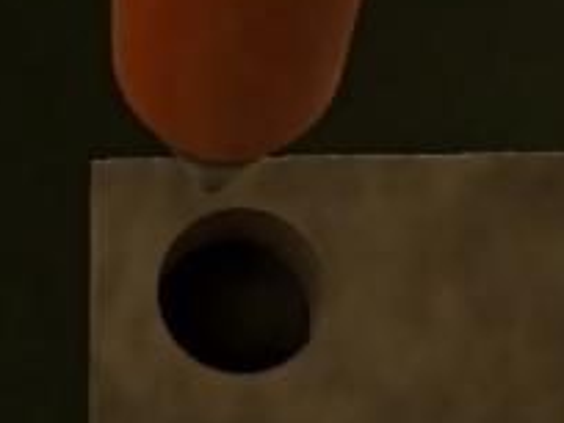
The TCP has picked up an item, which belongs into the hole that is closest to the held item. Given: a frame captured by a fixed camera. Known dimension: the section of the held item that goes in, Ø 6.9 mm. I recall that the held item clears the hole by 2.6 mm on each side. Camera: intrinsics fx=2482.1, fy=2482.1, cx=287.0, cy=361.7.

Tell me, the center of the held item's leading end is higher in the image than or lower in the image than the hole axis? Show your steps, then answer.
Leading end at (211, 181), hole at (241, 290)
Gap along the axis ≈ 27.1 mm
Pushed straight in, it lands at (192, 263)
Its miss has a component of 26.3 px up in the image
Scale that way ≈ 13.77 px/mm
Offset = 26.3 / 13.77 = 1.9 mm
Final answer: higher

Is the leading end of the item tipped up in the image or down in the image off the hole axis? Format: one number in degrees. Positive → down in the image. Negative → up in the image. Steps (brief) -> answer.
Leading end at (211, 181)
20 mm back along its center line: (225, 68)
If it were straight, that would be at (230, 99)
The difference has a component of 31.6 px up in the image
At about 18.41 px/mm, that's 31.6 / 18.41 = 1.7 mm
Its rear end leans asin(1.7 / 20) = 5° that way, so its leading end points down in the image
Final answer: 5
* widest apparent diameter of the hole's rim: 169 px
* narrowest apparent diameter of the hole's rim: 164 px
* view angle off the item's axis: 18°
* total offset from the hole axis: 4.0 mm
